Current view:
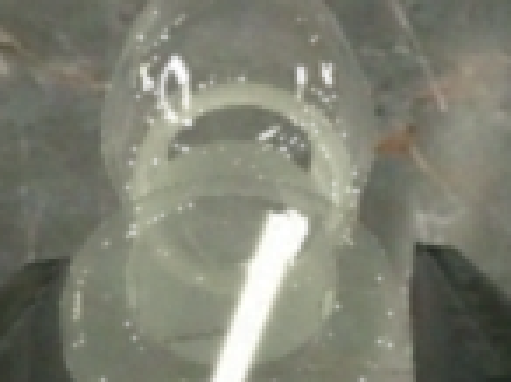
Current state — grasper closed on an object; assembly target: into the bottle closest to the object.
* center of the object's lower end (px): x=231, y=217
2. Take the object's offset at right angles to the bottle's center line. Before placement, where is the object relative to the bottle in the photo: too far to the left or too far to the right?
It's too far to the left.
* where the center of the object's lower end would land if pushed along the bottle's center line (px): x=230, y=170
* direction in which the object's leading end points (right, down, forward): [-0.01, -0.45, 0.89]
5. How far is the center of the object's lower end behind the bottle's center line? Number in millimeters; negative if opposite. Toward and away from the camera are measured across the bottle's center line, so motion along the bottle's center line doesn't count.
-3.0
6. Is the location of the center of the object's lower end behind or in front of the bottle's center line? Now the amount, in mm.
in front, 3.0 mm
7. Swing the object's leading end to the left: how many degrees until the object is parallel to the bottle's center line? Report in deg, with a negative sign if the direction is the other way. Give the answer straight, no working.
1
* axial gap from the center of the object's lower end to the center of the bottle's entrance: 20.8 mm
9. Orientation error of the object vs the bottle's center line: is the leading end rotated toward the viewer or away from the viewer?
toward
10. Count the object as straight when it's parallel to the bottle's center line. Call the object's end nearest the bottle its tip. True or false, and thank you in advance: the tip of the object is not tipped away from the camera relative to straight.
True
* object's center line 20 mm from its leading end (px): x=231, y=316
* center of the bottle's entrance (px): x=242, y=190
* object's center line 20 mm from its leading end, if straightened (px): x=232, y=274
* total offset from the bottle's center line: 3.5 mm
